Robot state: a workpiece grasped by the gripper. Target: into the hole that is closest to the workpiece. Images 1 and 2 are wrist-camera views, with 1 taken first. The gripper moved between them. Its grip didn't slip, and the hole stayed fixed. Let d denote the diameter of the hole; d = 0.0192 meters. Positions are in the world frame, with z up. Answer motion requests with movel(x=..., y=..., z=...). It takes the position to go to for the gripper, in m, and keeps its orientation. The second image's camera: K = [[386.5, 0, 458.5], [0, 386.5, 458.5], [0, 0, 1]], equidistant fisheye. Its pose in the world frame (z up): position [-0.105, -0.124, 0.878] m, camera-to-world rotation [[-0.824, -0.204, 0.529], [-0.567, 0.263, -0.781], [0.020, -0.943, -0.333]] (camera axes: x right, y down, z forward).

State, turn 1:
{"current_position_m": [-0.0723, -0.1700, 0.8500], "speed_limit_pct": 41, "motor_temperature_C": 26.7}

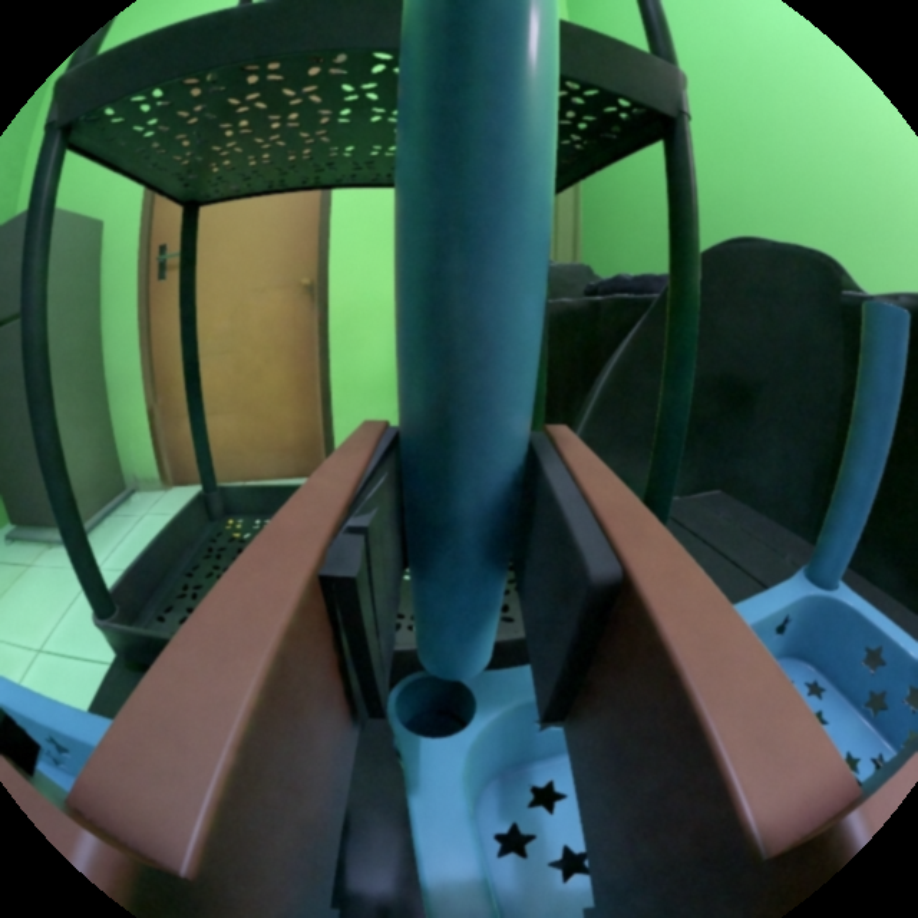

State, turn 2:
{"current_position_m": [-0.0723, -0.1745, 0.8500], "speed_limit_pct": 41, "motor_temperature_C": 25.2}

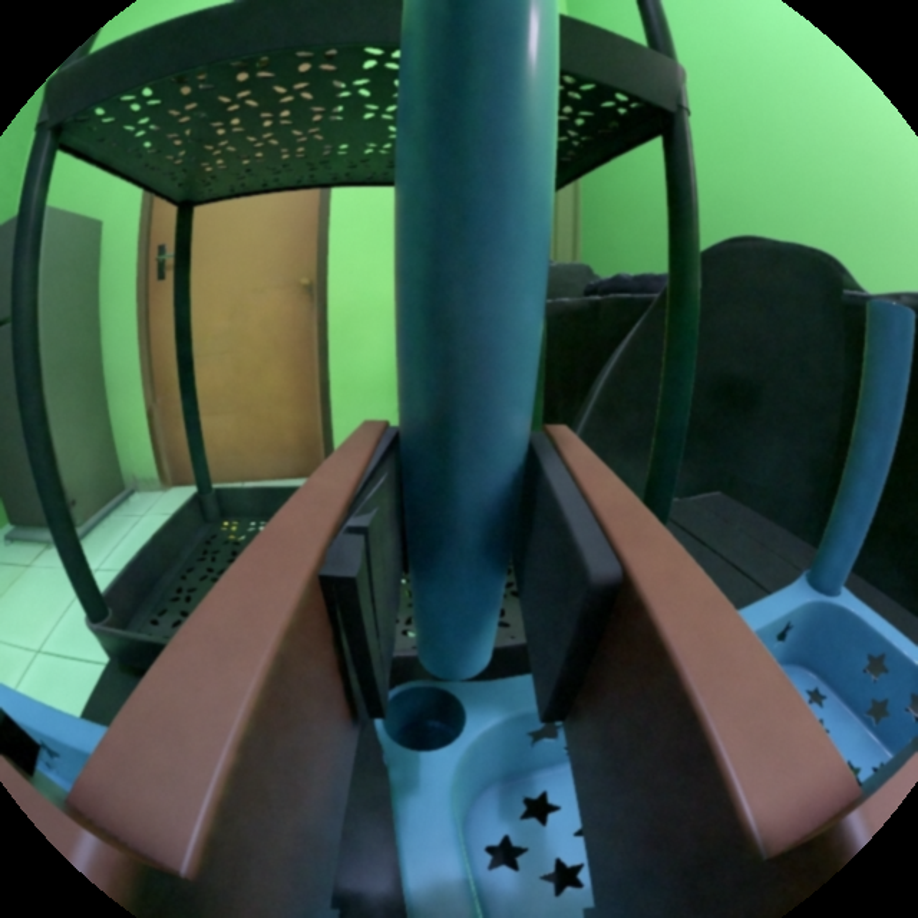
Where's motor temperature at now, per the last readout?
25.2 C

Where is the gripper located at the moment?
[-0.0723, -0.1745, 0.8500]

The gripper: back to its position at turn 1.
movel(x=-0.0723, y=-0.1700, z=0.8500)
